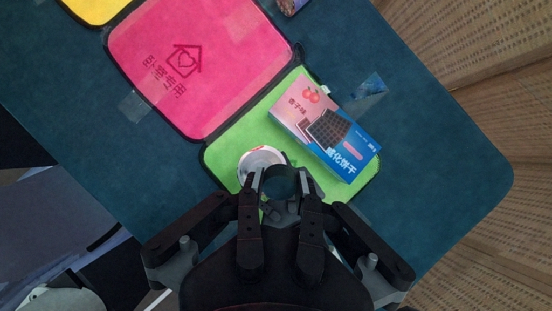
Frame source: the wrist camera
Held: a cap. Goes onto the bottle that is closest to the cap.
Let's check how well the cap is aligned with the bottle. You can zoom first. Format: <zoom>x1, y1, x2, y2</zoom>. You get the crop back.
<zoom>230, 130, 330, 230</zoom>
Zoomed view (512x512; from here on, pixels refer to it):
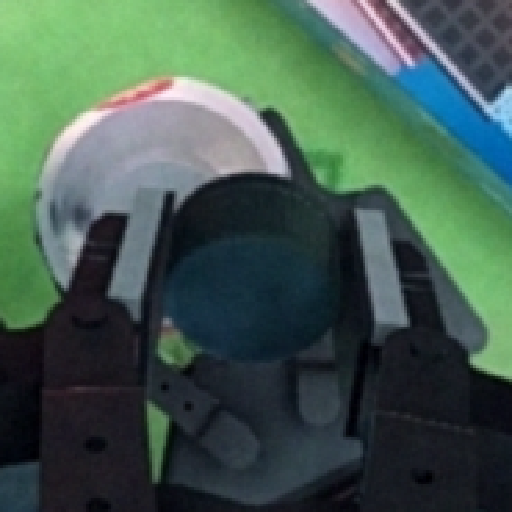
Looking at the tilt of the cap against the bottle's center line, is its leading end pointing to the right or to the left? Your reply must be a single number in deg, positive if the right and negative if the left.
6
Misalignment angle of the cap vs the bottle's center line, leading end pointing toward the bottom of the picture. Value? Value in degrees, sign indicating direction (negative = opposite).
-32
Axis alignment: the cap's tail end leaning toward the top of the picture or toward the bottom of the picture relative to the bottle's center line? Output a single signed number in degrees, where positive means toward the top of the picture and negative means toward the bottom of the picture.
-32
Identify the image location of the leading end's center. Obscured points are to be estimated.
(254, 239)
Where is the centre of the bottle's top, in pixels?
(162, 228)
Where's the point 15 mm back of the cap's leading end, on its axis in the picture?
(251, 294)
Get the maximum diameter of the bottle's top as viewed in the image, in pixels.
135 px
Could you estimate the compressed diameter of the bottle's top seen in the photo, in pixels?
133 px
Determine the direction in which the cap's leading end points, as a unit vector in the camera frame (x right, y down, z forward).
[0.04, -0.54, 0.84]
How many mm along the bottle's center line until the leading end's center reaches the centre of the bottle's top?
Can't tell exactly when looking along the axis: about 0 to 19 mm. A side view would settle it.
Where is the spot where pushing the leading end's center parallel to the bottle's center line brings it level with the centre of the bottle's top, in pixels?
(248, 231)
